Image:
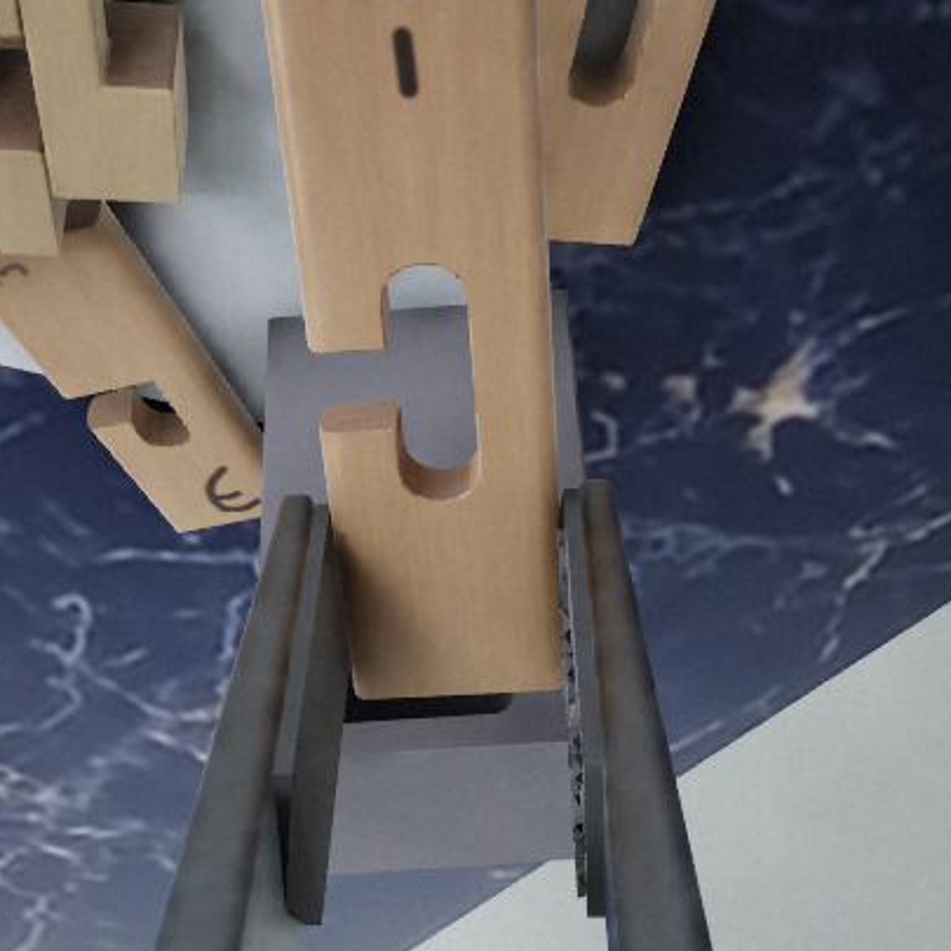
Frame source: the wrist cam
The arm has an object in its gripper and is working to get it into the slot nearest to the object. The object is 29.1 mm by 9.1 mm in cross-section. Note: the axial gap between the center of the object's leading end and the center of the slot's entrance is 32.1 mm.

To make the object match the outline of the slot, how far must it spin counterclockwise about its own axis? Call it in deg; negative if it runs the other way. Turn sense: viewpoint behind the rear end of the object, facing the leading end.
+1.4

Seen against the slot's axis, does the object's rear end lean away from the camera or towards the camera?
away

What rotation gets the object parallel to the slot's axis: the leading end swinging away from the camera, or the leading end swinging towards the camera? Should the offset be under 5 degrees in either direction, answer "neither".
away

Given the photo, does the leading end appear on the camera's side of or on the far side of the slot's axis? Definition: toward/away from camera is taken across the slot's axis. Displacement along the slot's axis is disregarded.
camera's side

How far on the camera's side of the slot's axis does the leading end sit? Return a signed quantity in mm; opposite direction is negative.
+17.2

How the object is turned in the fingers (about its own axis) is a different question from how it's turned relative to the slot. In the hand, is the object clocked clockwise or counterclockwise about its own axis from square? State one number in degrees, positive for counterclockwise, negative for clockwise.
+0.1
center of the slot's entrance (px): (413, 683)
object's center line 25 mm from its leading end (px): (446, 518)
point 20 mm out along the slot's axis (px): (401, 623)
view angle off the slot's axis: 27.6 degrees
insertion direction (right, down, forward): [0.06, 0.52, 0.85]
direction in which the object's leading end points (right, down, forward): [0.07, 0.86, 0.51]
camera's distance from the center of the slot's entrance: 24.0 cm
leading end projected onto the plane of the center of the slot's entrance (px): (474, 772)
